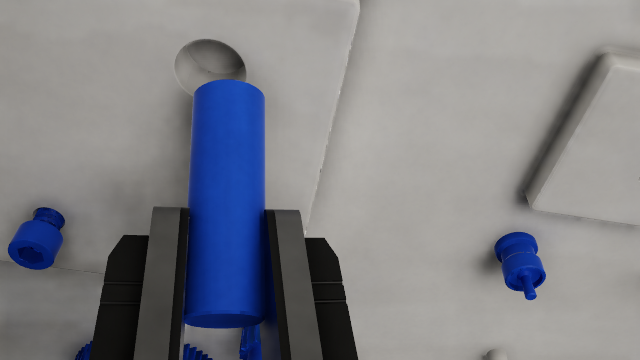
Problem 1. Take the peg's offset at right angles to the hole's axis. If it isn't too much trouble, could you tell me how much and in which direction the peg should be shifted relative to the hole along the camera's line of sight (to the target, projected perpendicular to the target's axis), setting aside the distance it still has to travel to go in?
2.5 mm away from the camera
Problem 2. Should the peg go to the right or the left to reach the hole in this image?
The left
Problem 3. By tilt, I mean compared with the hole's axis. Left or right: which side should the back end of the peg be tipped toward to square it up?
Left
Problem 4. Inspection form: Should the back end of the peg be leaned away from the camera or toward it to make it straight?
The back end should be leaned 23° toward the camera.
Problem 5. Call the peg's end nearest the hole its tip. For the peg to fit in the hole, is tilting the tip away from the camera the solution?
Yes
